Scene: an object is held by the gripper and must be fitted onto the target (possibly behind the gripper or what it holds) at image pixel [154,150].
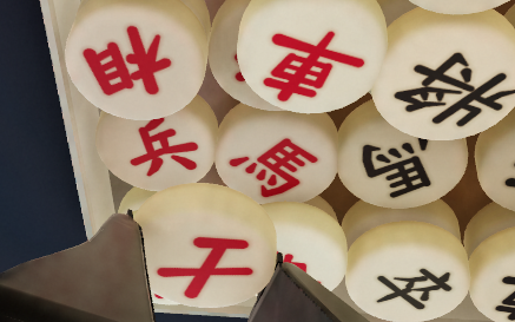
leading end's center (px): [204, 228]
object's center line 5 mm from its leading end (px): [202, 249]
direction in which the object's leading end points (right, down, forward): [0.13, -0.71, 0.69]
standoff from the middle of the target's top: 28 mm
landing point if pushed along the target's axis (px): [218, 130]
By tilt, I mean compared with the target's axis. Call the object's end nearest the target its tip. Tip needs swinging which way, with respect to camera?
Away from the camera.
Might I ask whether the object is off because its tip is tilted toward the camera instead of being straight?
Yes
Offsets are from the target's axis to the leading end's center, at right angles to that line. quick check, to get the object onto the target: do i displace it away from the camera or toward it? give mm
away from the camera, 9 mm
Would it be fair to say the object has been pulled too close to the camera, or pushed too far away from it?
pulled
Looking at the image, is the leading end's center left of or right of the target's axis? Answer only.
right
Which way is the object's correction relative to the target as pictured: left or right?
Left
